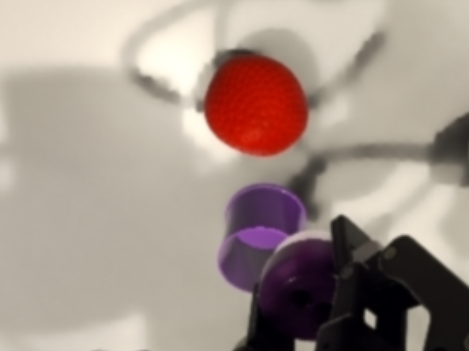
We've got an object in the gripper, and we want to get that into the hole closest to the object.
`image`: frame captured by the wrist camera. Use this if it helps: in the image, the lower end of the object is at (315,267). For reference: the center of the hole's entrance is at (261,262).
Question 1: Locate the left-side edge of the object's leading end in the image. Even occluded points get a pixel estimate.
(271,265)
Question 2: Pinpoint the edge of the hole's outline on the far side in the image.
(262,292)
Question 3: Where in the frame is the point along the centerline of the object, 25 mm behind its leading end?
(313,303)
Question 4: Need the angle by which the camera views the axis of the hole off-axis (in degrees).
39°
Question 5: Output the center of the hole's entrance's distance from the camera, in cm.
22.8 cm
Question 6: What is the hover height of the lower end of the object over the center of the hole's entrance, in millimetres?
21.1 mm
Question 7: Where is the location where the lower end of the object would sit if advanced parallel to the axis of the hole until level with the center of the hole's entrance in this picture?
(313,240)
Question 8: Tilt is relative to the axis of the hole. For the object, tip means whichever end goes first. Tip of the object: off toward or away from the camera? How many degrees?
Away, 4°
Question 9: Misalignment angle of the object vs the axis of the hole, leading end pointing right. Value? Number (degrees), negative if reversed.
4
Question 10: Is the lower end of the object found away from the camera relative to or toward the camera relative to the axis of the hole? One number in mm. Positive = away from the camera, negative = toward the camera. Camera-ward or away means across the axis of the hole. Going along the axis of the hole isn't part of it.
-14.6
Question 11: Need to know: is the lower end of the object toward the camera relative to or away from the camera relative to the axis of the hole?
Toward
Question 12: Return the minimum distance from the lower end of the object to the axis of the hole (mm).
29.5 mm
